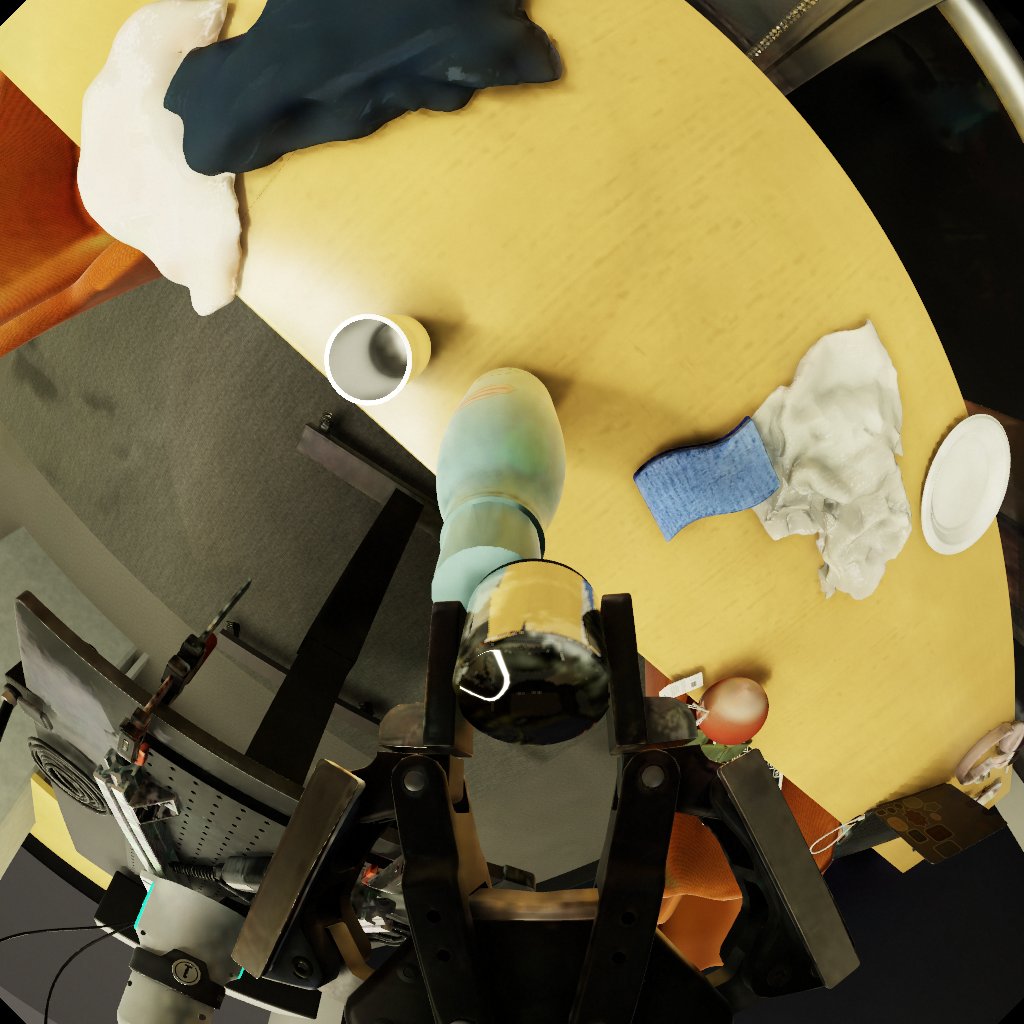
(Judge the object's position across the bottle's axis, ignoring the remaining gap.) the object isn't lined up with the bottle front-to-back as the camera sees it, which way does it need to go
forward, toward the camera

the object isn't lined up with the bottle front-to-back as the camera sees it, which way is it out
back, away from the camera

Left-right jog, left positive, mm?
13 mm

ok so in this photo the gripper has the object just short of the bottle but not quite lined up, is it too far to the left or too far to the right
too far to the right

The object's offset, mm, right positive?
13 mm
